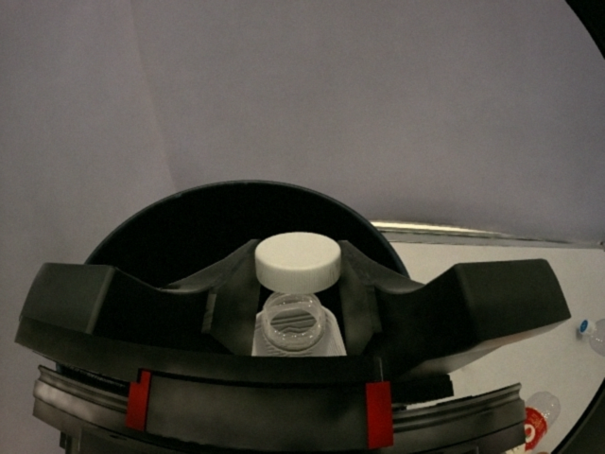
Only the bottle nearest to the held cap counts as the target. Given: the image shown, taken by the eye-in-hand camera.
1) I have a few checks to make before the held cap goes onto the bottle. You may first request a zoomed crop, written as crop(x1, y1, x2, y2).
crop(180, 180, 380, 380)
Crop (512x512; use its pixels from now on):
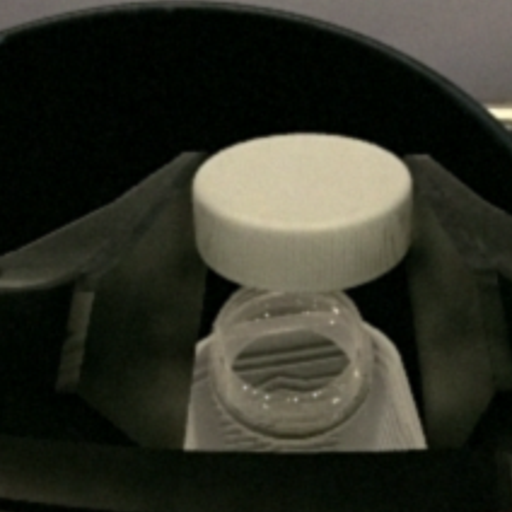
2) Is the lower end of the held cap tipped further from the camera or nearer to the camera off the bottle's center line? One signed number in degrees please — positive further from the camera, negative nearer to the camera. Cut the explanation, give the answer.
-23
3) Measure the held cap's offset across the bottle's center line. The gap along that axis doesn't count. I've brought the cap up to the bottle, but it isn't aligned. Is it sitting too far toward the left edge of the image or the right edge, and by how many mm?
The right edge, 4 mm
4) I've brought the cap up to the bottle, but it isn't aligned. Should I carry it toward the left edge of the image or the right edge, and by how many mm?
The left edge, 4 mm
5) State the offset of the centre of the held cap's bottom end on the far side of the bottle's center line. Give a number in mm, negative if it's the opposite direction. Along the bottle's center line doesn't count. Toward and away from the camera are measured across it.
-2
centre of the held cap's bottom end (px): [303, 234]
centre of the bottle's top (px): [288, 333]
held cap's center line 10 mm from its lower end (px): [302, 186]
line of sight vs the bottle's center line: 30°
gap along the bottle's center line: 40 mm
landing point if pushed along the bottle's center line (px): [306, 339]
